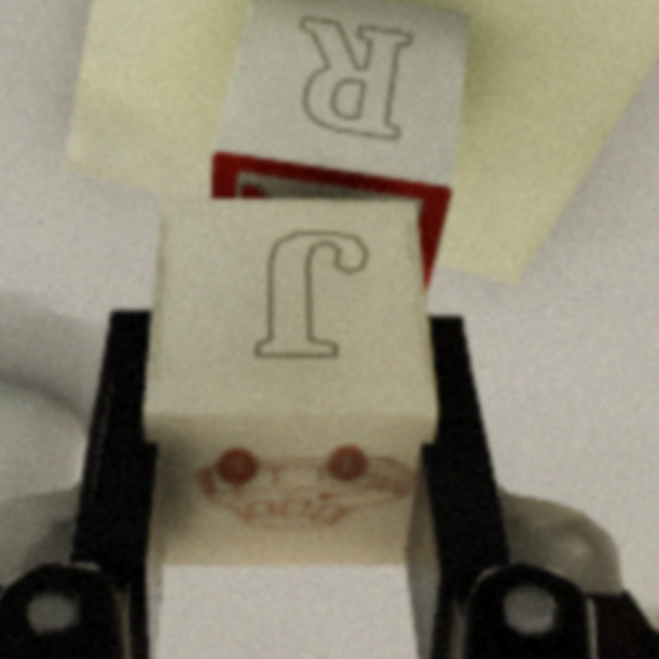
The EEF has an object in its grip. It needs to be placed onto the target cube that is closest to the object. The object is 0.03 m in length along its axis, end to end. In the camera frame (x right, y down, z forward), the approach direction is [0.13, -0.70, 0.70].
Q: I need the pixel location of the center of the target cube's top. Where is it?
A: (322, 241)

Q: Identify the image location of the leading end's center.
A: (285, 278)

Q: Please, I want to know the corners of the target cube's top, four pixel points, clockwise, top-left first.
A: (210, 148), (454, 186), (421, 325), (204, 290)

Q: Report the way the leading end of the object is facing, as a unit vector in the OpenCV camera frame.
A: [-0.03, -0.63, 0.78]

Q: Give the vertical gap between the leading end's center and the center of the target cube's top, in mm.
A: 6.2

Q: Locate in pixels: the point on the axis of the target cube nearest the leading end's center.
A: (315, 281)

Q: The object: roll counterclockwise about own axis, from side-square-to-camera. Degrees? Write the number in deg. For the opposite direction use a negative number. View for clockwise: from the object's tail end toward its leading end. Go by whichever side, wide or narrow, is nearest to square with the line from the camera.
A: -2

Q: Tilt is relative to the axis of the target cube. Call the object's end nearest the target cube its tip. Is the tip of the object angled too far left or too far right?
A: Too far left

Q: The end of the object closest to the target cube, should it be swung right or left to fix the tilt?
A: It should be swung right.

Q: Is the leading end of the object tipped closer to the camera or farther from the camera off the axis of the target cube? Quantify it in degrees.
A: 7° farther

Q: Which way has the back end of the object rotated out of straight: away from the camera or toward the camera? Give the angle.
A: Toward the camera, 7°

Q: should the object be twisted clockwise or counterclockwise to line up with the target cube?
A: clockwise

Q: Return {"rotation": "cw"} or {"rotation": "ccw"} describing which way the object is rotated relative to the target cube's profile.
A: {"rotation": "ccw"}

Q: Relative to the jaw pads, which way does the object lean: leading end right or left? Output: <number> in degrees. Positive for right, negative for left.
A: 0
